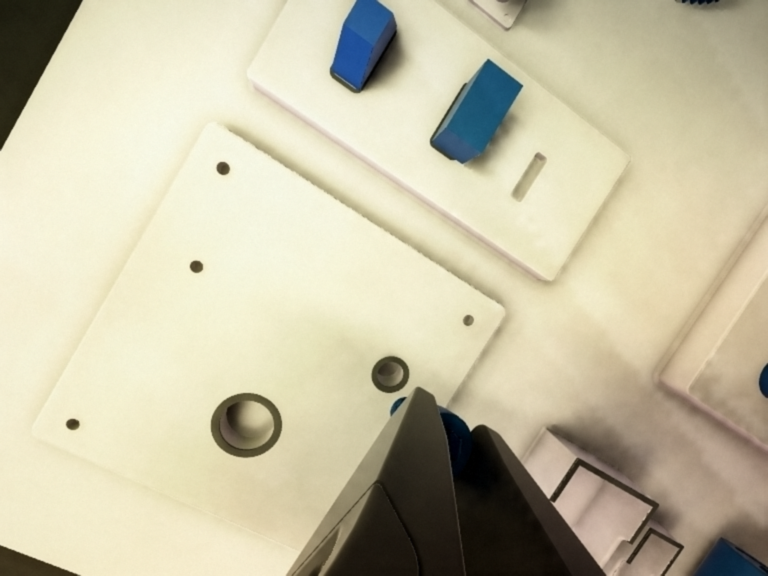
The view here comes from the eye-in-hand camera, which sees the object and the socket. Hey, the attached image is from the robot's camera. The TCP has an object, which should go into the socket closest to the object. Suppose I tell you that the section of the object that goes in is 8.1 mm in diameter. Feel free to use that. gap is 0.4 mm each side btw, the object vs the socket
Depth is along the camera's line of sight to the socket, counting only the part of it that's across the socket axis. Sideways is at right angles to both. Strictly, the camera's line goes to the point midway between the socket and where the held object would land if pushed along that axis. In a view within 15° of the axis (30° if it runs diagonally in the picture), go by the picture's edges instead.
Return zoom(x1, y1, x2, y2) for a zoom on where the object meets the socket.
zoom(340, 350, 450, 460)
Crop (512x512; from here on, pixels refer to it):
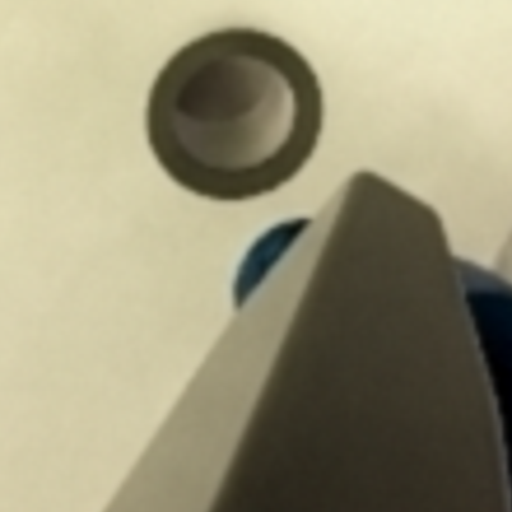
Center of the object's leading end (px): (299, 289)
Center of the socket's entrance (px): (235, 115)
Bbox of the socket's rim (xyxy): [174, 56, 295, 174]
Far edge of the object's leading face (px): (328, 356)
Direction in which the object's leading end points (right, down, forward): [-0.20, 0.10, 0.97]
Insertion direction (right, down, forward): [-0.13, -0.14, 0.98]
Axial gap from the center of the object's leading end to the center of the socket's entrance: 26.2 mm
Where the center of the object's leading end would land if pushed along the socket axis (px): (234, 119)

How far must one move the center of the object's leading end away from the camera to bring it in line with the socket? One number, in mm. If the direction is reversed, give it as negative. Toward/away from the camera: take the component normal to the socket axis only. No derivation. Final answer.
-0.2

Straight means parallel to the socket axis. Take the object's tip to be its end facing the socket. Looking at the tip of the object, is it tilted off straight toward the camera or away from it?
Away

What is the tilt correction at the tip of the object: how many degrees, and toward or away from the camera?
11° toward the camera

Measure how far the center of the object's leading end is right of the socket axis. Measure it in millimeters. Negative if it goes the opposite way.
-0.2

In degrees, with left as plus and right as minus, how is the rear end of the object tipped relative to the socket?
-9°

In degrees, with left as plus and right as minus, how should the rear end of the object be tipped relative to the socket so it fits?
+9°
